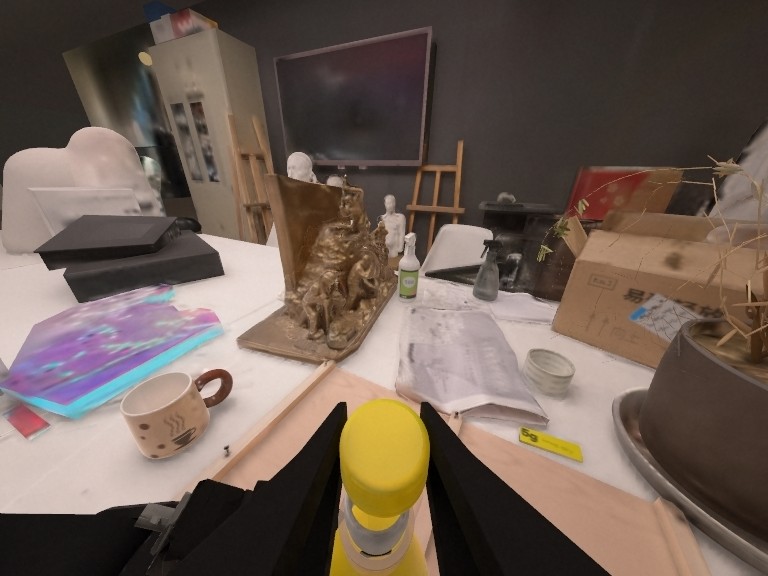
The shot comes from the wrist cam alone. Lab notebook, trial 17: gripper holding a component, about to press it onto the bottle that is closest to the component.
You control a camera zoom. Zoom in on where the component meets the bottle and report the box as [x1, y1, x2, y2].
[310, 380, 500, 570]
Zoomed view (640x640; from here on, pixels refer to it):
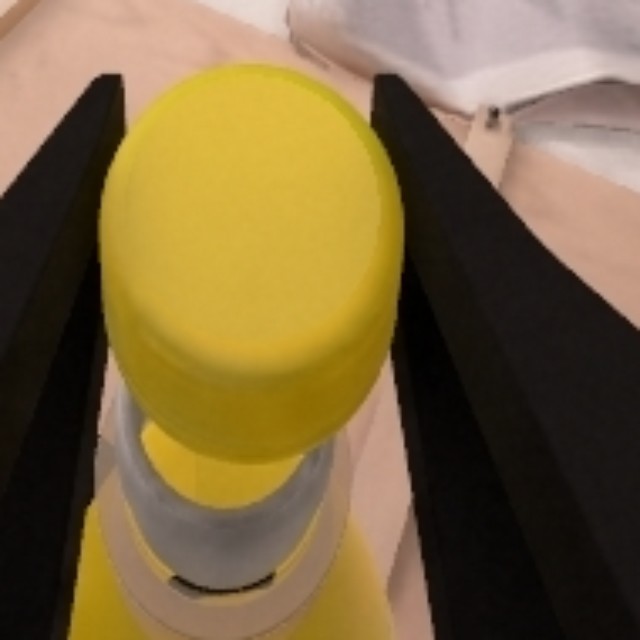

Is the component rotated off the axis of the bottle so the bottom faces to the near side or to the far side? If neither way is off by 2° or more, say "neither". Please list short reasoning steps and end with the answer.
Bottom at [249, 279]
10 mm back along its center line: [251, 232]
If it were straight, that would be at [251, 220]
The difference has a component of 11.9 px to the near side
At about 9.78 px/mm, that's 11.9 / 9.78 = 1.2 mm
Its upper end leans asin(1.2 / 10) = 7° that way, so its bottom points to the far side
=> far side

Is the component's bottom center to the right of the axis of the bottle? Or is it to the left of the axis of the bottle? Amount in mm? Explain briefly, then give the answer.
Bottom at [249, 279], bottle at [225, 388]
Gap along the axis ≈ 21.4 mm
Pushed straight on, it lands at [246, 388]
Its miss has a component of 21.3 px right
Scale that way ≈ 8.37 px/mm
Offset = 21.3 / 8.37 = 2.5 mm
=> right, 2.5 mm

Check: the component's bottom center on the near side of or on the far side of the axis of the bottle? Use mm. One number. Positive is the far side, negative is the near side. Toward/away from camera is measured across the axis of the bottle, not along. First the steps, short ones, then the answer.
Bottom at [249, 279], bottle at [225, 388]
Gap along the axis ≈ 21.4 mm
Pushed straight on, it lands at [246, 388]
Its miss has a component of 0.5 px to the far side
Scale that way ≈ 9.91 px/mm
Offset = 0.5 / 9.91 = 0.1 mm
=> 0.1
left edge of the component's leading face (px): [106, 276]
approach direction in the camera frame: [-0.02, 0.91, 0.42]
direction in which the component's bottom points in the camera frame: [-0.01, 0.85, 0.53]
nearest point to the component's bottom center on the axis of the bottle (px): [226, 279]
